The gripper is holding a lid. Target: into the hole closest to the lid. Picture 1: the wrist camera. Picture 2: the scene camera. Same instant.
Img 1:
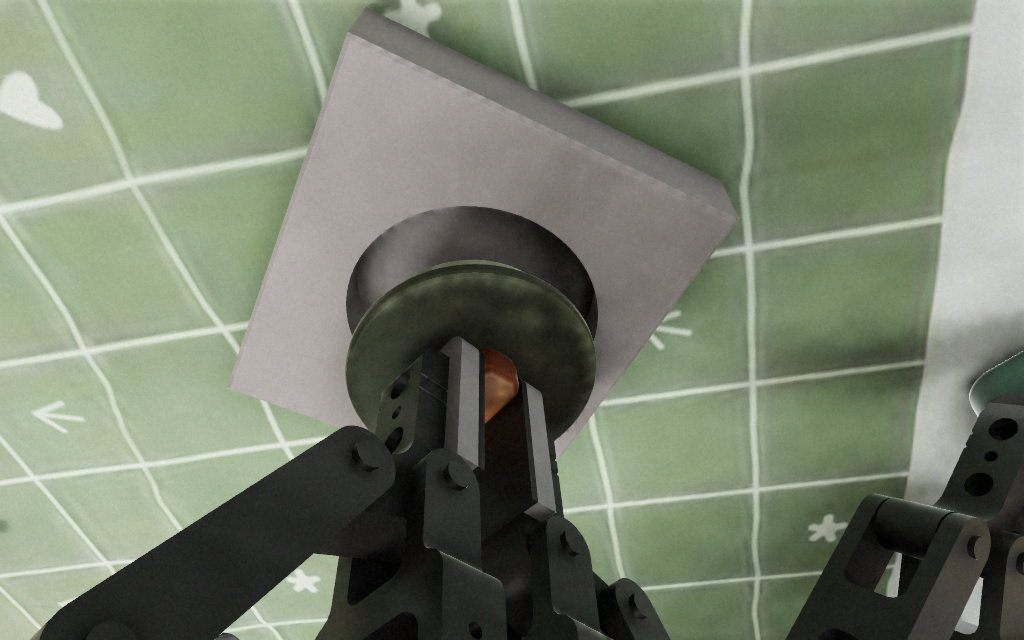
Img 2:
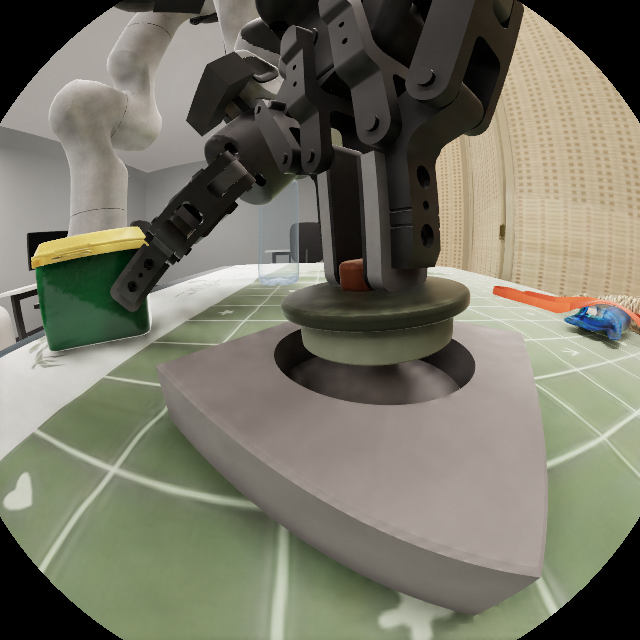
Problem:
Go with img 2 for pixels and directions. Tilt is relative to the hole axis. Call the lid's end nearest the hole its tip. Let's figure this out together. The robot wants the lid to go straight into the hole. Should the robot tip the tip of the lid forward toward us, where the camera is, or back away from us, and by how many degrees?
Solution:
Forward toward us, 2 degrees.
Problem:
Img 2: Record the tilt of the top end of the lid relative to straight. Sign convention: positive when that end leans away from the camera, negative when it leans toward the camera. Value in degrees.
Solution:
-2°
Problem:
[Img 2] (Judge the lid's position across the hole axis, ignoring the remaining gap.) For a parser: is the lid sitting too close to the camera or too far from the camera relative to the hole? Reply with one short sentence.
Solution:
It is too far from the camera.
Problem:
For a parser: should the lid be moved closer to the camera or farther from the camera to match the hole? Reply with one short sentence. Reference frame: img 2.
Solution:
It should be moved closer to the camera.
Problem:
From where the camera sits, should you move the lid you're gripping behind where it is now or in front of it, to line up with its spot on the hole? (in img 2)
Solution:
In front
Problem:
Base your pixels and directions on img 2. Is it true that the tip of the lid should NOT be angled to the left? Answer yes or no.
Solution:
no
